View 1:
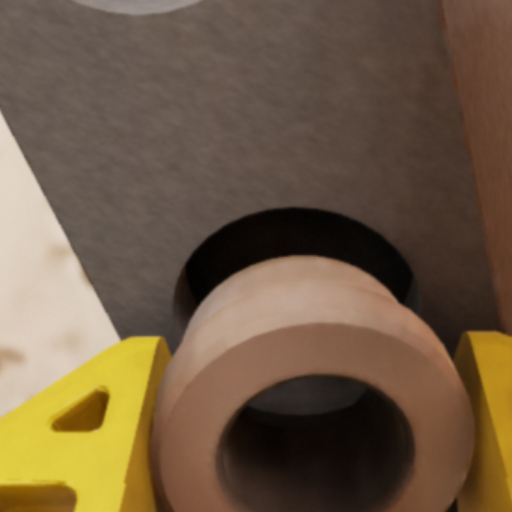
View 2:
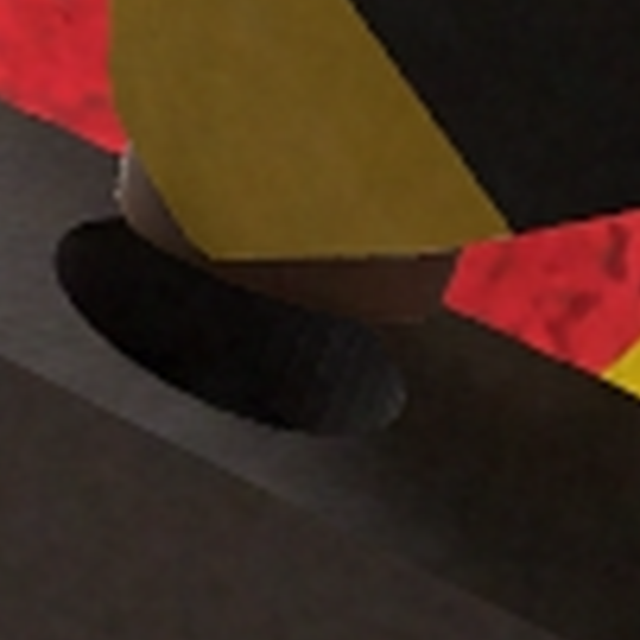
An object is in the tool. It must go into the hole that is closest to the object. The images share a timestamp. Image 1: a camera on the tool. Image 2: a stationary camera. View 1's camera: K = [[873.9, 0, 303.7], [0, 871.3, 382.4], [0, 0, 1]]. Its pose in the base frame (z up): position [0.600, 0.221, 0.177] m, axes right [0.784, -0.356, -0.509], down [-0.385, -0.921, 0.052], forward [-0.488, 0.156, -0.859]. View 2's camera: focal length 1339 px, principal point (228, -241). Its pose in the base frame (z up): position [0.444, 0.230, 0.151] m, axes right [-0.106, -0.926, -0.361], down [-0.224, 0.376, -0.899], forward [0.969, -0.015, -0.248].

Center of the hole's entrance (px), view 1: (297, 320)
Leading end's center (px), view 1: (297, 360)
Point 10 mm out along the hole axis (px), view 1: (295, 366)
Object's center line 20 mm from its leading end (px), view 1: (314, 450)
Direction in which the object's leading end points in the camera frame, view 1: [-0.10, -0.50, 0.86]
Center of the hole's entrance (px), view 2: (228, 314)
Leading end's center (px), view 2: (273, 257)
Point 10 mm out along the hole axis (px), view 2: (270, 210)
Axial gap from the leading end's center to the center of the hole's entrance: 6.5 mm
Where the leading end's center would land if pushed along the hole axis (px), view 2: (246, 325)
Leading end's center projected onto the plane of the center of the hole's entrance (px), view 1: (298, 331)
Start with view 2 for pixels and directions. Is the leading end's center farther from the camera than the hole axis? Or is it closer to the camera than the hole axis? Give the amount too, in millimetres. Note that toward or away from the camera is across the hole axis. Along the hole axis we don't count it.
Closer, 0.4 mm
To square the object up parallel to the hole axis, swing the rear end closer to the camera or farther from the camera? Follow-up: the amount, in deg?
Closer, 8.5°
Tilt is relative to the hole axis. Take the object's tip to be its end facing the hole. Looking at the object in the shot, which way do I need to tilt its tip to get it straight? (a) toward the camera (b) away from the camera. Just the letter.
b
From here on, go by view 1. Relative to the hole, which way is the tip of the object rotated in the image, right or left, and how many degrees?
Left, 6.1 degrees
